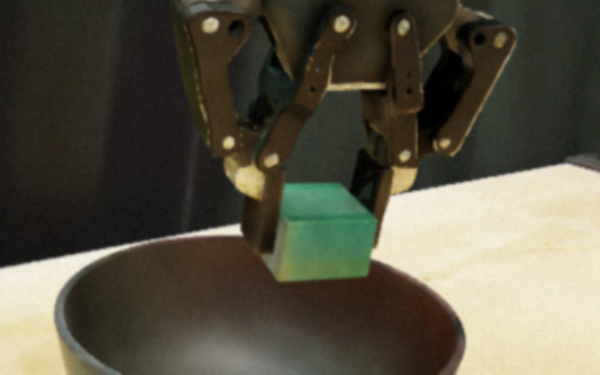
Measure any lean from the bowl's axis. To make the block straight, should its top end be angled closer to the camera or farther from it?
It should be angled farther from the camera.
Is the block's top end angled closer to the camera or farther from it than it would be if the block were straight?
It's angled closer to the camera.
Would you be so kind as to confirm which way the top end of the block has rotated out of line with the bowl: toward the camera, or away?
Toward
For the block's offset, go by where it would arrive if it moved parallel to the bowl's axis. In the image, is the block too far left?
No
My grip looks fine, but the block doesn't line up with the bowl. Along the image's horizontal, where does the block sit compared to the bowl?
To the right of it.
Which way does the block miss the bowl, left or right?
right
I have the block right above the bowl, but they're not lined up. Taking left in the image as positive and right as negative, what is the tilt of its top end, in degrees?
-3°
